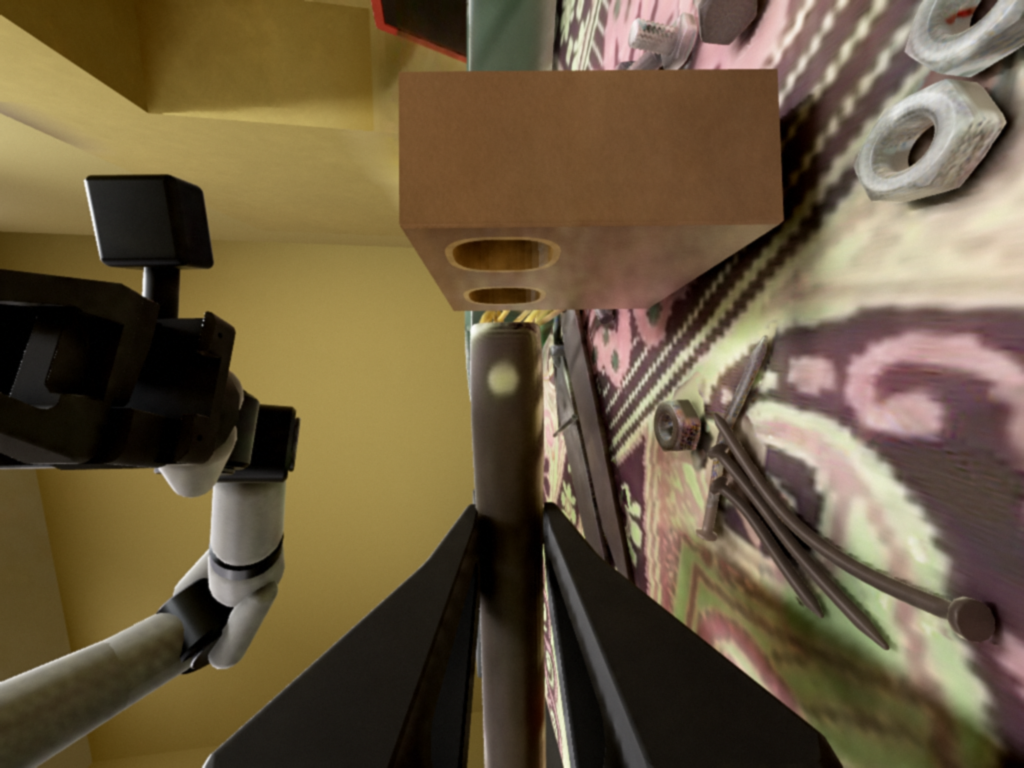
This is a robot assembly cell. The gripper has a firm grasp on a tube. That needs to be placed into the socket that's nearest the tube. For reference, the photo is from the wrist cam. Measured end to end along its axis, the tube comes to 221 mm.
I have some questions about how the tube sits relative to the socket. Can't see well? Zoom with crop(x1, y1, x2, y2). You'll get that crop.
crop(280, 220, 710, 650)
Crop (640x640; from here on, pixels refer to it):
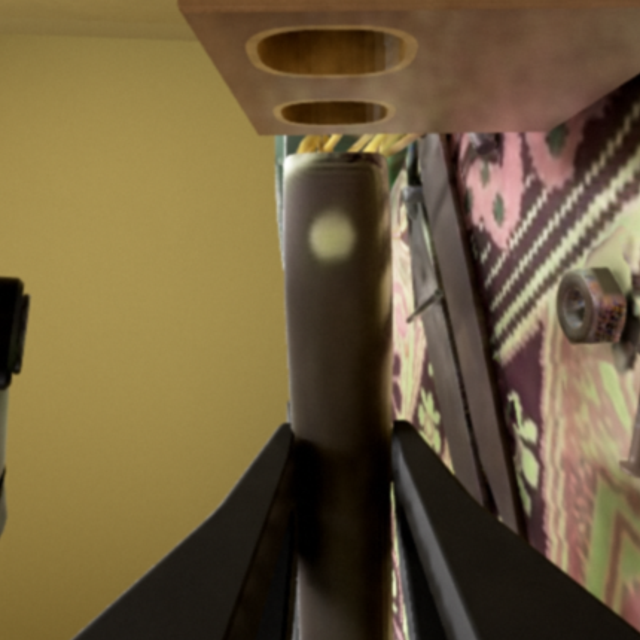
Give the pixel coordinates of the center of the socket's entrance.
[334, 114]
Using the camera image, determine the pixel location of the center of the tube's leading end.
[335, 154]
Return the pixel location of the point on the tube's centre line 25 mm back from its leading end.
[338, 293]
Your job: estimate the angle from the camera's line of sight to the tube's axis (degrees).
86
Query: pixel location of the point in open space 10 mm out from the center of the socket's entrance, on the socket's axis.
[335, 165]
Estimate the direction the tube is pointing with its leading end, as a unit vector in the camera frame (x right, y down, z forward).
[-0.02, -1.00, -0.08]
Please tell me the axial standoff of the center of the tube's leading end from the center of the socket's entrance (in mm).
9
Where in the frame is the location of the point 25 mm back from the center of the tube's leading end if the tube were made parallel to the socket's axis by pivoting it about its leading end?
[337, 294]
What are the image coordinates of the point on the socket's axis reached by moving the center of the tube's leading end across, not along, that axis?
[335, 162]
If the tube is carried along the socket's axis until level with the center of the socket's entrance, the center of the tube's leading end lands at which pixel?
[334, 102]
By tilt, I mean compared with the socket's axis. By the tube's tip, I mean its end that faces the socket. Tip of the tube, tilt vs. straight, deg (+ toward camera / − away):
7°
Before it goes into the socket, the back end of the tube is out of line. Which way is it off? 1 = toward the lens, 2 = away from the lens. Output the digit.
2
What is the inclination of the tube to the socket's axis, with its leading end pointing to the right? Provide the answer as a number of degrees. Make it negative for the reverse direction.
-1
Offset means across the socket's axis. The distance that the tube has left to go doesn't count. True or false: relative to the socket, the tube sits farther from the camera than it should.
False
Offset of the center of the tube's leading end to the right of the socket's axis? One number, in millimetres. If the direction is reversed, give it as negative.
0
